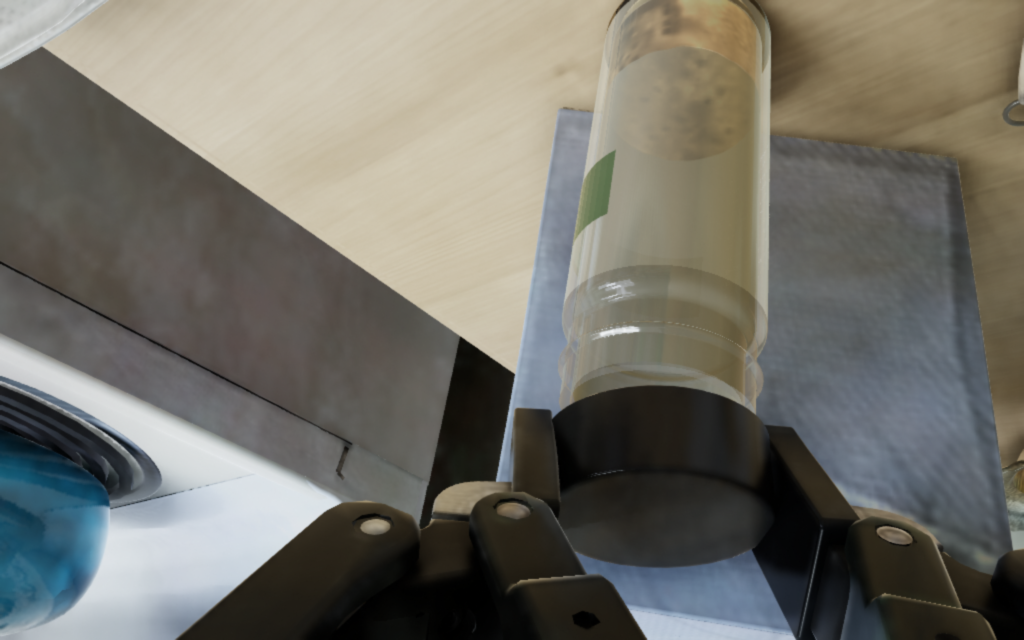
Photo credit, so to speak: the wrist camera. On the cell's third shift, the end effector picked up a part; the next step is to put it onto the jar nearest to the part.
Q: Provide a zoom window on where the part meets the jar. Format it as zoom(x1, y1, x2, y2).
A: zoom(500, 290, 840, 630)
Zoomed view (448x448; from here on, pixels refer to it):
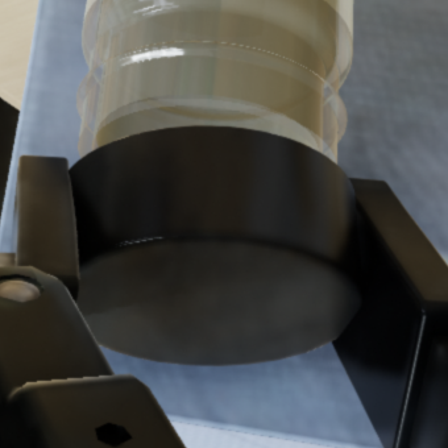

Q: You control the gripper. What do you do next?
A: Swing the part's back end 5.4° left and 5.2° to the far side, pivoting on its leading end. Move the part 2 mm to the near side. Then push it straight on.

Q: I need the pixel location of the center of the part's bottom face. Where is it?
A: (202, 204)

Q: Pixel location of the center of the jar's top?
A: (204, 162)

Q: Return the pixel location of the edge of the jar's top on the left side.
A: (77, 150)

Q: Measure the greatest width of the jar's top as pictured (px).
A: 259 px

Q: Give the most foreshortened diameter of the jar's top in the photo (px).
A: 115 px

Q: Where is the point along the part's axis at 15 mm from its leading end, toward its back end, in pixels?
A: (205, 303)

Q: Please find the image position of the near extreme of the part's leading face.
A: (207, 123)

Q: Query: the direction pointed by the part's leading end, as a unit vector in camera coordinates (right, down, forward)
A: [0.07, -0.79, 0.60]

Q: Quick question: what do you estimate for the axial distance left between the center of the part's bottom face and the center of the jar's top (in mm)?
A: 6 mm

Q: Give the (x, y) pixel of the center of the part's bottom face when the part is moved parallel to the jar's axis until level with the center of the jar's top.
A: (205, 168)

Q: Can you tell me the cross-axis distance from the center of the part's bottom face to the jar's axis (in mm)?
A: 2 mm
